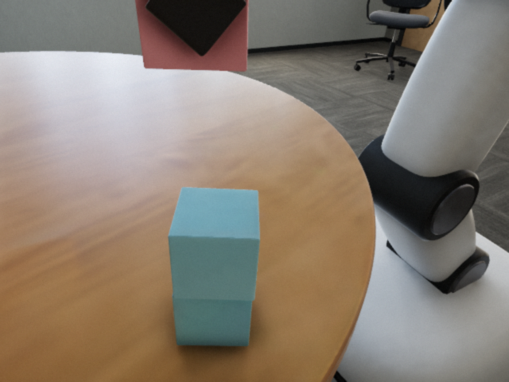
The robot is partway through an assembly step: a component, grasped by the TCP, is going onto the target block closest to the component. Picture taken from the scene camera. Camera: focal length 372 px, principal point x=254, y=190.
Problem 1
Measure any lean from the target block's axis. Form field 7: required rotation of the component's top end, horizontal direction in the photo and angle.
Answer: Right, 1.5°
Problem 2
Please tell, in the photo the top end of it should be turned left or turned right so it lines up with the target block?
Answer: right
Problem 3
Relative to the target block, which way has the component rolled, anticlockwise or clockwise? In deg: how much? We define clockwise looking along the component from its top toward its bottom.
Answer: Clockwise, 0.4°
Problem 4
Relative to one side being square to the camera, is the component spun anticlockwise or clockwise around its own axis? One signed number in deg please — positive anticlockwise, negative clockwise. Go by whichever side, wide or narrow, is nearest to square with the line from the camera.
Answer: -7.1
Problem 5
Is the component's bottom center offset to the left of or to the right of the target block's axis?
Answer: Left
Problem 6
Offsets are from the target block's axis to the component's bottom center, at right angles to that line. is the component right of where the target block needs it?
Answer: no
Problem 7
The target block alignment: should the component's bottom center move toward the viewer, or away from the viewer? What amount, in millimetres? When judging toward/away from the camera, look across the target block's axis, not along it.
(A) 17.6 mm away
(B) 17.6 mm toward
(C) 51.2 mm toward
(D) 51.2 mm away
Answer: B
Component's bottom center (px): x=201, y=57
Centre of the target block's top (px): x=217, y=210
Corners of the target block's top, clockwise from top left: x=181, y=186, x=258, y=189, x=260, y=240, x=166, y=236
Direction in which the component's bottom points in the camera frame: [-0.03, 0.83, 0.55]
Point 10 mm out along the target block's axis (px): x=217, y=187
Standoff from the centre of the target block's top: 48.8 mm
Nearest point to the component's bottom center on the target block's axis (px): x=217, y=73
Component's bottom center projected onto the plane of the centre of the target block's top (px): x=203, y=184
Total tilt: 1.5°
